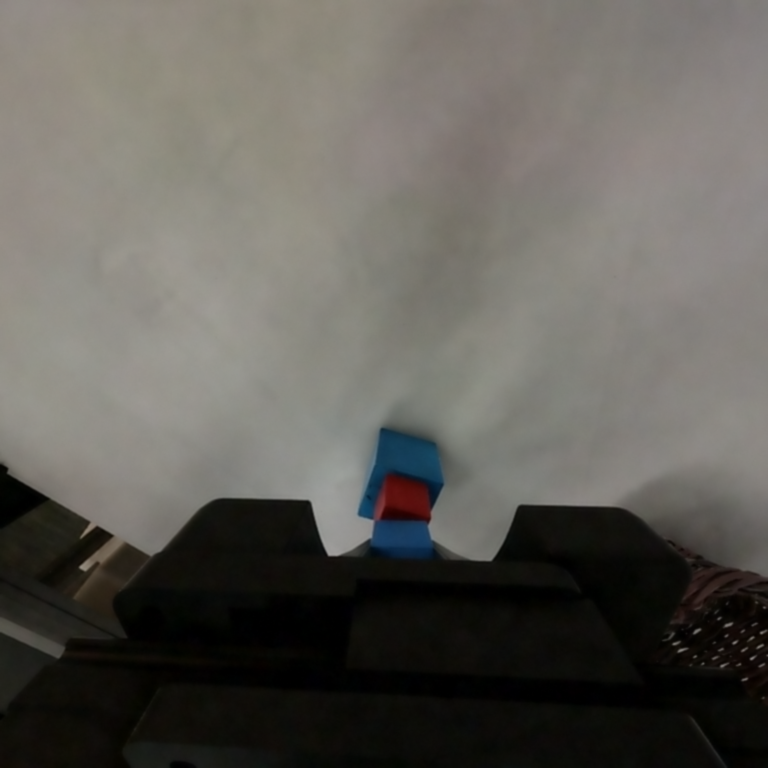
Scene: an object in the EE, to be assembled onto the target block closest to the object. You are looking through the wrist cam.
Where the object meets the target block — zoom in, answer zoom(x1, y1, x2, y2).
zoom(340, 500, 450, 610)
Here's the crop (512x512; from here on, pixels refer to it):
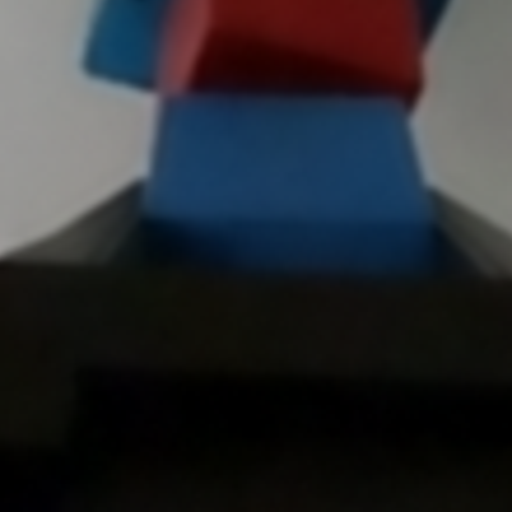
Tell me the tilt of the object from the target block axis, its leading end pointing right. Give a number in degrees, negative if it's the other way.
-1
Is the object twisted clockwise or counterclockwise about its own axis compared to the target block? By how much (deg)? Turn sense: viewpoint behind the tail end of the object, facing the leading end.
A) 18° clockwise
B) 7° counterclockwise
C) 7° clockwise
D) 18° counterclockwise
D
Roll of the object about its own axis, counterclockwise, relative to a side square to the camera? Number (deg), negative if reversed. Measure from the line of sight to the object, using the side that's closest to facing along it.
-1
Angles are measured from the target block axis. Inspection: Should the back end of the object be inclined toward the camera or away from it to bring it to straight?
The back end should be inclined 25° away from the camera.
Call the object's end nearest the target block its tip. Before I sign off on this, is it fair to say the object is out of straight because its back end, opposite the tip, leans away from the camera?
No
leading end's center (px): [282, 218]
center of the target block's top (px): [282, 139]
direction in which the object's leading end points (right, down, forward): [0.05, 0.07, 1.00]
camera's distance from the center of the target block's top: 18.2 cm
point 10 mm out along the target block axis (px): [282, 210]
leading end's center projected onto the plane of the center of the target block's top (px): [282, 140]
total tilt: 25°
